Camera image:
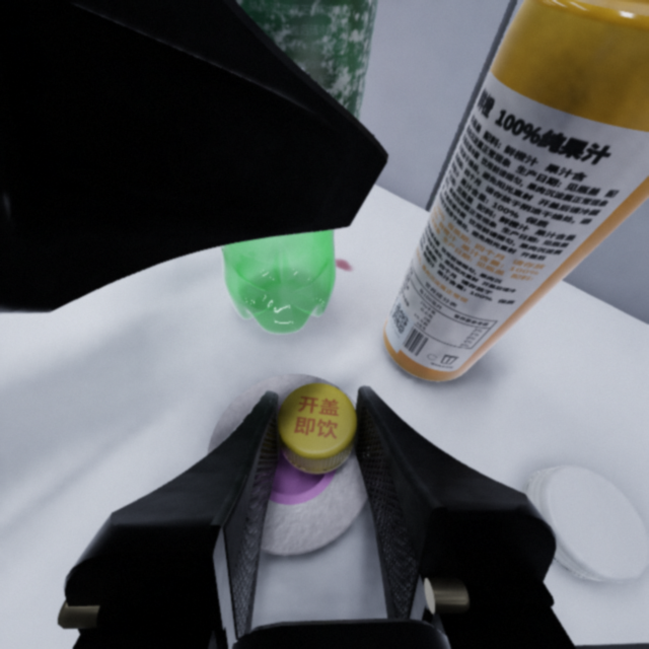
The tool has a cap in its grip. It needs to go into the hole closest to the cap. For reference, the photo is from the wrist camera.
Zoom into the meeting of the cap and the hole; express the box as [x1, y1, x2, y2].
[210, 320, 430, 540]
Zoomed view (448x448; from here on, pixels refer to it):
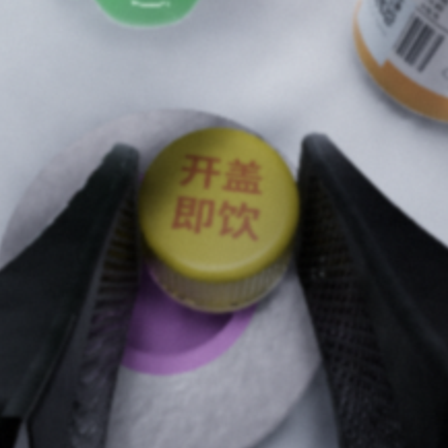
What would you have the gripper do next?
Tilt the cap's rear end 7° down in the image, pivoting on its leading end. Shift the cap 9.7 mm left and 5.1 mm down in the image. Then guide it straight in.
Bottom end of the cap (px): [217, 231]
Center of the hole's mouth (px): [168, 262]
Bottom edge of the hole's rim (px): [163, 355]
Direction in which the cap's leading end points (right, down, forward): [-0.04, 0.67, 0.74]
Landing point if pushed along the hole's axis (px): [216, 237]
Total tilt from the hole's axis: 7°
